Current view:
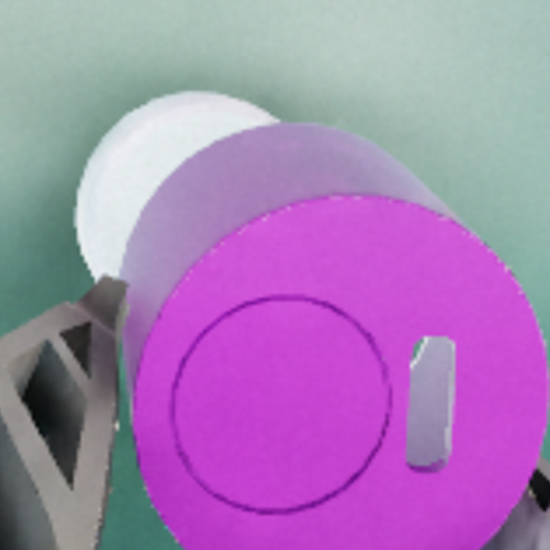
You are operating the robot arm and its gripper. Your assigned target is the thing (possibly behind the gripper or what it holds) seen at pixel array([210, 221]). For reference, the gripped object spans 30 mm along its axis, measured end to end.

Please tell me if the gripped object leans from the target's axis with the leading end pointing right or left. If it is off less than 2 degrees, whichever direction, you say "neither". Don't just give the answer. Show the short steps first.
Leading end at (287, 287)
30 mm back along its center line: (346, 404)
If it were straight, that would be at (408, 385)
The difference has a component of 61.0 px left
At about 14.72 px/mm, that's 61.0 / 14.72 = 4.1 mm
Its rear end leans asin(4.1 / 30) = 8° that way, so its leading end points right
=> right
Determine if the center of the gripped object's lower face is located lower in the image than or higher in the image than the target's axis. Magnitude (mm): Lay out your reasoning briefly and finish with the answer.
Leading end at (287, 287), target at (210, 221)
Gap along the axis ≈ 23.0 mm
Pushed straight on, it lands at (223, 236)
Its miss has a component of 15.2 px down in the image
Scale that way ≈ 10.6 px/mm
Offset = 15.2 / 10.6 = 1.4 mm
=> lower, 1.4 mm
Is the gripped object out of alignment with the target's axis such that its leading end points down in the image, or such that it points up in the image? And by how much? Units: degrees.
up, 2 degrees
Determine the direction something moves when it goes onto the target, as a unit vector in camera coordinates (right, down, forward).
[-0.33, -0.02, 0.94]
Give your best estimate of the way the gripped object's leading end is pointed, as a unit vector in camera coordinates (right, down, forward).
[-0.20, -0.05, 0.98]
